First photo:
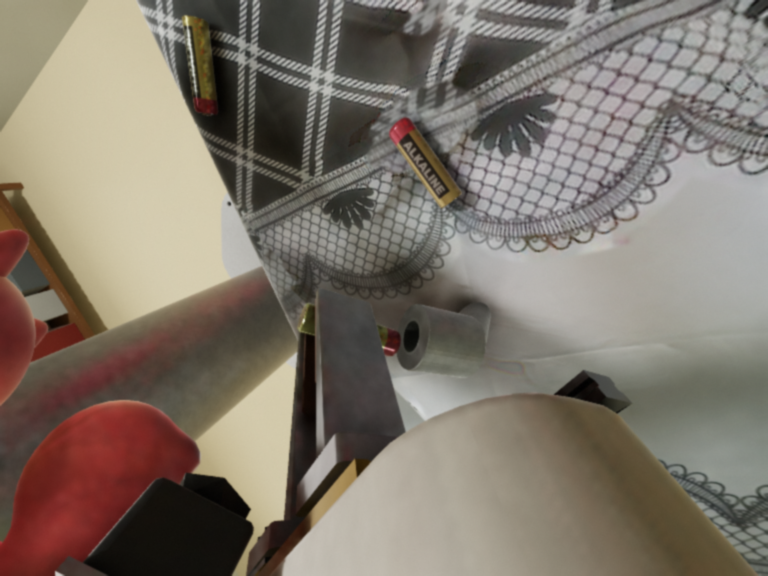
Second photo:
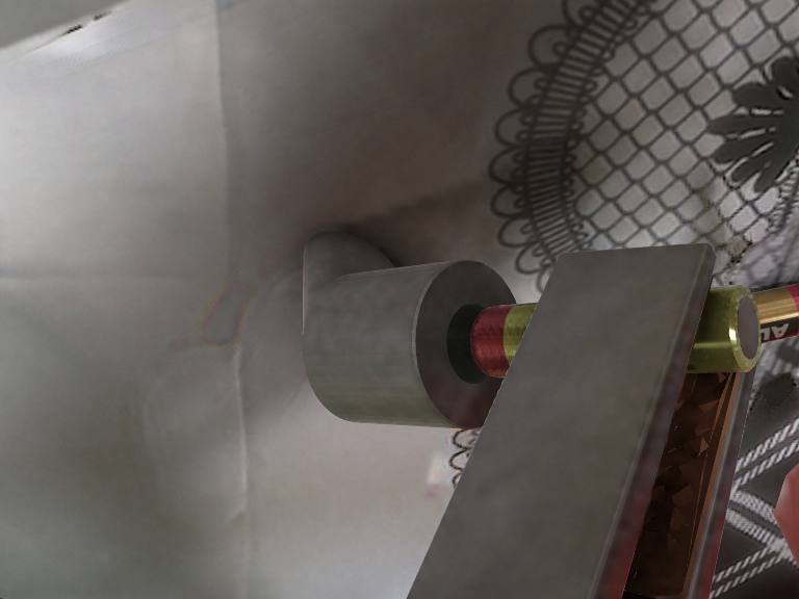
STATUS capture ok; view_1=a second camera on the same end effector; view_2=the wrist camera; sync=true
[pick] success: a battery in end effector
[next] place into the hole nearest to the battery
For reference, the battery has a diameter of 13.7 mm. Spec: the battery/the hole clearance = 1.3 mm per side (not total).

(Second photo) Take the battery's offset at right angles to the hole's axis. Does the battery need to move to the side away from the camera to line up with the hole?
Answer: Yes

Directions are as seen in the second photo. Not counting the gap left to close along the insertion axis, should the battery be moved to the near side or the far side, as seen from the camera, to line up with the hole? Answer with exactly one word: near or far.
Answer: far

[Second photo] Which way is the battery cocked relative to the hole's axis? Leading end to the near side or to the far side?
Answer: near side

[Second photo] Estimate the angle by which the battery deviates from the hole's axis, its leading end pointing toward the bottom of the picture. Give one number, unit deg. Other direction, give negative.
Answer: 1

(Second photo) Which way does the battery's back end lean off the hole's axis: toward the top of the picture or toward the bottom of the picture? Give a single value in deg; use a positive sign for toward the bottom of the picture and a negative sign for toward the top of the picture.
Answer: -1
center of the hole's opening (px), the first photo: [411, 336]
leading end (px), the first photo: [397, 344]
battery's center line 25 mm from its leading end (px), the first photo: [352, 331]
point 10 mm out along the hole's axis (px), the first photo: [394, 333]
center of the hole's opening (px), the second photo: [473, 343]
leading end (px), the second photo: [482, 342]
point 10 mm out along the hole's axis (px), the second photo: [512, 342]
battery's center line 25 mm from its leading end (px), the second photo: [600, 335]
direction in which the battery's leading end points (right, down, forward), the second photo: [-0.77, 0.08, 0.63]
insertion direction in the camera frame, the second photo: [-0.70, 0.06, 0.71]
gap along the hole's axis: 6.8 mm
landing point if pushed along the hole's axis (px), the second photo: [456, 343]
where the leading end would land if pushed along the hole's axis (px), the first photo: [408, 346]

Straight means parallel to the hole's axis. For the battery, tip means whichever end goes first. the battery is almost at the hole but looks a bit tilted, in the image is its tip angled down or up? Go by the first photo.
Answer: its tip is angled down.

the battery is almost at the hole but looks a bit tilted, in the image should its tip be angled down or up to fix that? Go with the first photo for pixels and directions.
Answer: its tip should be angled up.
